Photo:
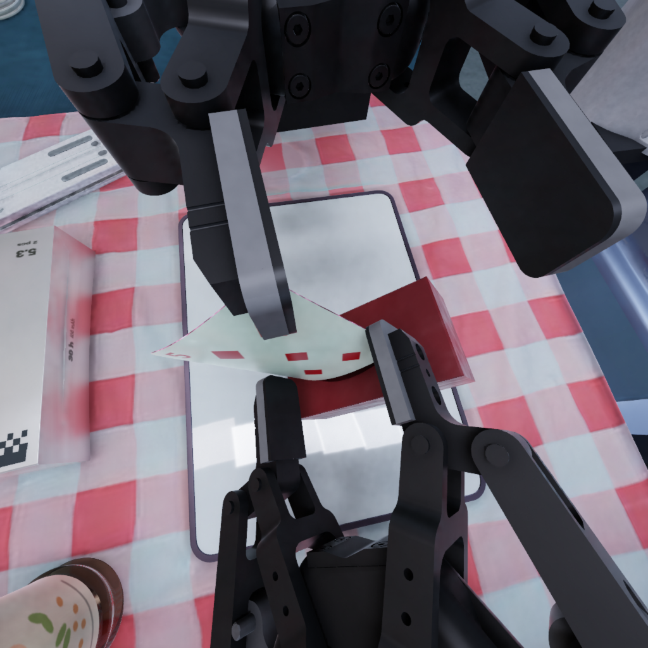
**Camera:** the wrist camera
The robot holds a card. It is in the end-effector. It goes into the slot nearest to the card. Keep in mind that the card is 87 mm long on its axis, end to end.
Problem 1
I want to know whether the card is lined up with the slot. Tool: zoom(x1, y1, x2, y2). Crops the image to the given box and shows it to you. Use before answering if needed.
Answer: zoom(70, 160, 470, 560)
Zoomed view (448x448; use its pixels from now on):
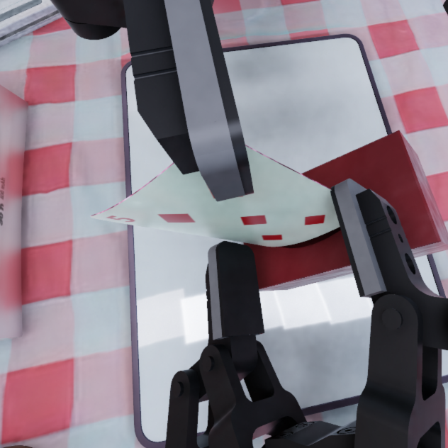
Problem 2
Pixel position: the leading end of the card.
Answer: [316, 233]
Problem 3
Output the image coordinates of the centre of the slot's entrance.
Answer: [317, 232]
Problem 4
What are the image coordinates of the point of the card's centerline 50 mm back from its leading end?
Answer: [240, 212]
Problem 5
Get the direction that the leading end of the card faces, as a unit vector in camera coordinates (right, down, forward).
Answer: [0.59, 0.26, 0.76]
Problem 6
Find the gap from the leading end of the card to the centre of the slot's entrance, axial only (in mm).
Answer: 6.8 mm
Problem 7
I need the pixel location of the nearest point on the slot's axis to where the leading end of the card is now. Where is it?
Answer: [311, 231]
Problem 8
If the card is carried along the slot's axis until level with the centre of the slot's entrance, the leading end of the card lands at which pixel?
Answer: [323, 235]
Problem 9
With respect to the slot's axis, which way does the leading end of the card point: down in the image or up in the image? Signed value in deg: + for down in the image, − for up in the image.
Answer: 1
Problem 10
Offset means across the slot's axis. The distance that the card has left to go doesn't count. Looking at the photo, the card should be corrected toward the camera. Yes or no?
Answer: No
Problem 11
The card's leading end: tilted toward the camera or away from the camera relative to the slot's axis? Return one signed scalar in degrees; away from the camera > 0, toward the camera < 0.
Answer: -3
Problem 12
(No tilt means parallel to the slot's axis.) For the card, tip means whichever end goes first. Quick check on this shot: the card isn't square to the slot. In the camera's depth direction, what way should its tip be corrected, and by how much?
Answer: Away from the camera, 3°
